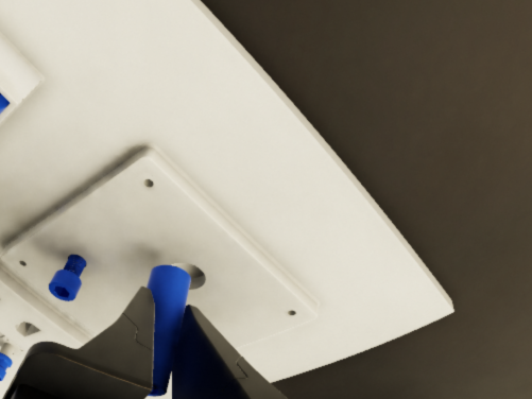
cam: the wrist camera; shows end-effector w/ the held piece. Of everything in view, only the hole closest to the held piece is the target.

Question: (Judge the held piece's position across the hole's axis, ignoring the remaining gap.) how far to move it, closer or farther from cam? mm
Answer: farther, 12 mm
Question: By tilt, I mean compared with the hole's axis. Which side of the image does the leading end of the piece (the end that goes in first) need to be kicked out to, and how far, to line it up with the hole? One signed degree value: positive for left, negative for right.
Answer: -3°
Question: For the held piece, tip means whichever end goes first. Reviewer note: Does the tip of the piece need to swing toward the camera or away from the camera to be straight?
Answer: The tip needs to swing 8° away from the camera.
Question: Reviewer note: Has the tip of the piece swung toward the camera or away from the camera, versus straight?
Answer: The tip has swung 8° toward the camera.
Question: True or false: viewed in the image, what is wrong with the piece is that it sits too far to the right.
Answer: False
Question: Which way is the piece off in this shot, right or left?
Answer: It's off to the left.
